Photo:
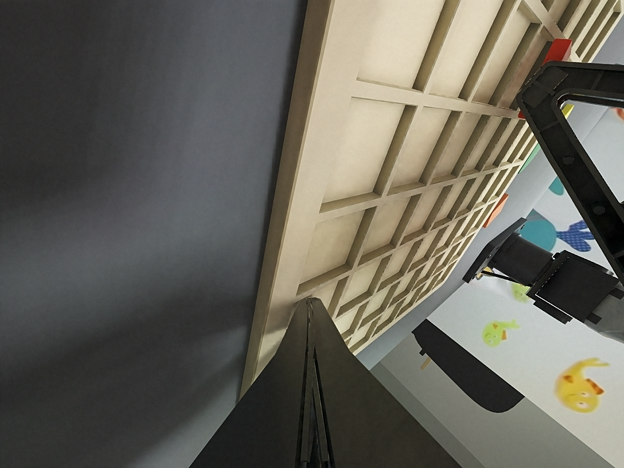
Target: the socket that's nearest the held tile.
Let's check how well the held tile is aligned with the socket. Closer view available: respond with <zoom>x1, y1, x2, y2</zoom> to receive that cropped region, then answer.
<zoom>420, 0, 610, 190</zoom>
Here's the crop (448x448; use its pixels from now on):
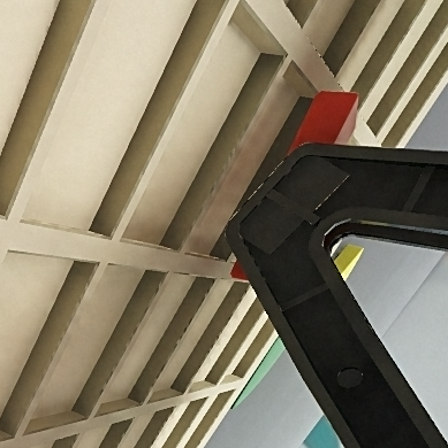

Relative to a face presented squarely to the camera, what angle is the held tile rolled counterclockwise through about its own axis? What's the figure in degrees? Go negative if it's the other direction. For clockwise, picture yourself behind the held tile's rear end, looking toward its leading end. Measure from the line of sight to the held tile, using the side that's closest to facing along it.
-5

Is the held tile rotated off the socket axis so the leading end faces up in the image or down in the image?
Down

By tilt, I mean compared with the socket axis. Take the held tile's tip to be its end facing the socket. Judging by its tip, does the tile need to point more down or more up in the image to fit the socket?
up

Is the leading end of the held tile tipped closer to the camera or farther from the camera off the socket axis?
Closer

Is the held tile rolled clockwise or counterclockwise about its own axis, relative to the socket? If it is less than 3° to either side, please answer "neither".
neither

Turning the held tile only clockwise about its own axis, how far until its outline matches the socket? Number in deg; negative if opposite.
-1

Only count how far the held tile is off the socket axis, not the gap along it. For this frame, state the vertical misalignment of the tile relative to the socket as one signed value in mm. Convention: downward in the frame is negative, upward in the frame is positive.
-2.3 mm

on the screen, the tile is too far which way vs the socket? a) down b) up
a

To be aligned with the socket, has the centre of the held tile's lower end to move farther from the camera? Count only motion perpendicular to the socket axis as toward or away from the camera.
Yes

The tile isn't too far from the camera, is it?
No, it isn't.

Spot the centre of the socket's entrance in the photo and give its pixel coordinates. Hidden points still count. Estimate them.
(254, 175)

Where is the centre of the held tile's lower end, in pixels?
(275, 197)

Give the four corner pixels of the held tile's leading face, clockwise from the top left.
(318, 88), (321, 122), (243, 280), (228, 276)

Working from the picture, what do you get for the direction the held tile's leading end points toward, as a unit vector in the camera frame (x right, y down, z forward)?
[-0.75, -0.42, 0.51]

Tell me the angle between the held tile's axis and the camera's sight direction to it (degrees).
85°

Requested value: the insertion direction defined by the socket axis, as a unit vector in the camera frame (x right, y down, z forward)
[-0.65, -0.54, 0.54]

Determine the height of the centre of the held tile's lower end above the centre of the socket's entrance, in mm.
5.2 mm

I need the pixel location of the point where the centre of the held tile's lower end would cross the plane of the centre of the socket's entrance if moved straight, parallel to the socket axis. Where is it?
(242, 189)
